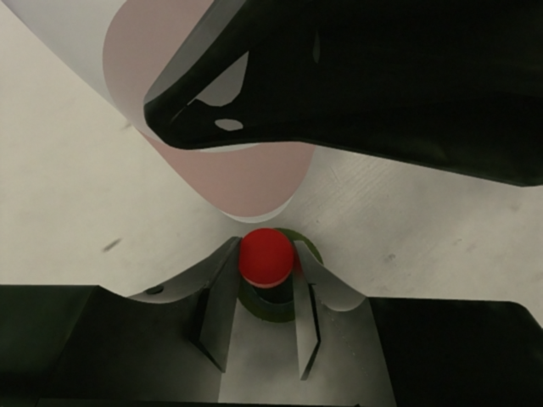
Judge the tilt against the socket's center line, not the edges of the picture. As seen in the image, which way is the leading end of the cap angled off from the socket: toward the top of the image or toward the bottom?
bottom
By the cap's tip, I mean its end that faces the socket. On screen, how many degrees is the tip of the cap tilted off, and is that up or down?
11°, down
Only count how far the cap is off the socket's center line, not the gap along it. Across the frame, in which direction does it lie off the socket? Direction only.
left
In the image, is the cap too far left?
Yes
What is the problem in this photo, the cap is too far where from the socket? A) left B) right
A
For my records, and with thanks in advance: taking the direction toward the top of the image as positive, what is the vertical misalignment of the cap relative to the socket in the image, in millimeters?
+7.8 mm
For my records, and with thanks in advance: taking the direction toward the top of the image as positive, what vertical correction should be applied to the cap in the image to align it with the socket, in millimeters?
-7.8 mm
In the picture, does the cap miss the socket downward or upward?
It misses upward in the picture.
